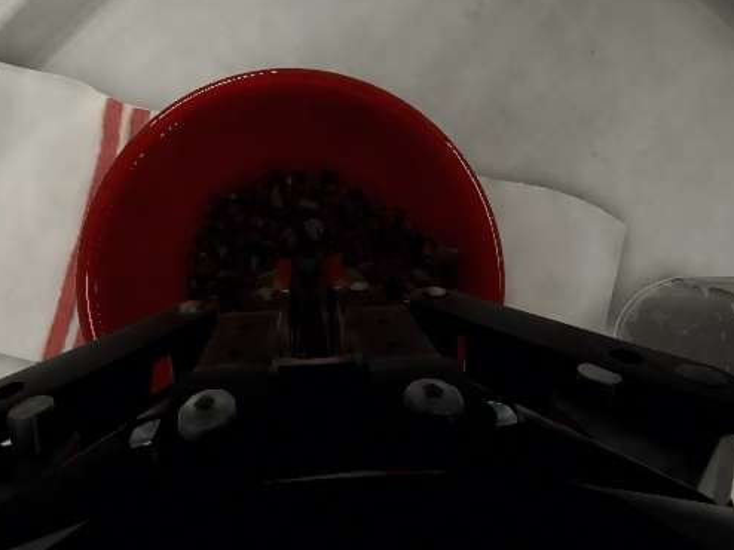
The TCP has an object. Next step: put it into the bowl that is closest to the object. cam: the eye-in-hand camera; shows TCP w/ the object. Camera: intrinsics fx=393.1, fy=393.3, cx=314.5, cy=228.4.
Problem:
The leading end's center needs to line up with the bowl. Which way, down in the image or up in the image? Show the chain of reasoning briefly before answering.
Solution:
Leading end at (308, 269), bowl at (288, 285)
Gap along the axis ≈ 1.2 mm
Pushed straight in, it lands at (308, 269)
Its miss has a component of 15.5 px up in the image
Scale that way ≈ 2.66 px/mm
Offset = 15.5 / 2.66 = 5.8 mm
Answer: Down
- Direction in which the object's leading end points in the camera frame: [-0.01, 0.20, 0.98]
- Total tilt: 10°
